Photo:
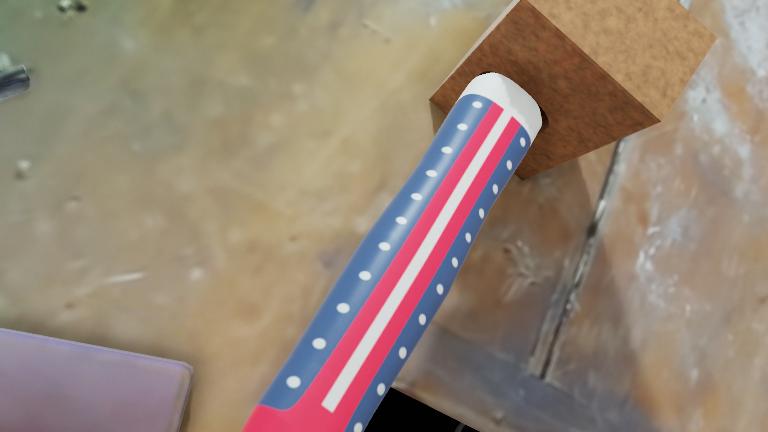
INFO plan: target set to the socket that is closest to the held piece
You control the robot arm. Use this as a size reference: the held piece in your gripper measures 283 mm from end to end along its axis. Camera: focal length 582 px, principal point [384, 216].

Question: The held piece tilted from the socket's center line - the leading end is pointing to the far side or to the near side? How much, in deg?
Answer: 15° to the far side
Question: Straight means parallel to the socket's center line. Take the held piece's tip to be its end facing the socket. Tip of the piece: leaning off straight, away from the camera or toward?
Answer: Away
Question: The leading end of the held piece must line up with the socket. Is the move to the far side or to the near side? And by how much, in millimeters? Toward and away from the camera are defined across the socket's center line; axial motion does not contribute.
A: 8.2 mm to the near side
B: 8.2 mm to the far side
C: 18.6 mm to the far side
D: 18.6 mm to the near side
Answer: C
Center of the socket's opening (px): [510, 103]
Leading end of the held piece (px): [508, 99]
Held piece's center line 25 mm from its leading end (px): [480, 142]
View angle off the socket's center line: 59°
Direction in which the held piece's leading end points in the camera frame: [0.50, -0.71, 0.50]
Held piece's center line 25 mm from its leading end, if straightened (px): [471, 147]
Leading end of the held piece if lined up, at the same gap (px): [497, 121]
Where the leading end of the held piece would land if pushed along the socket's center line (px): [522, 80]
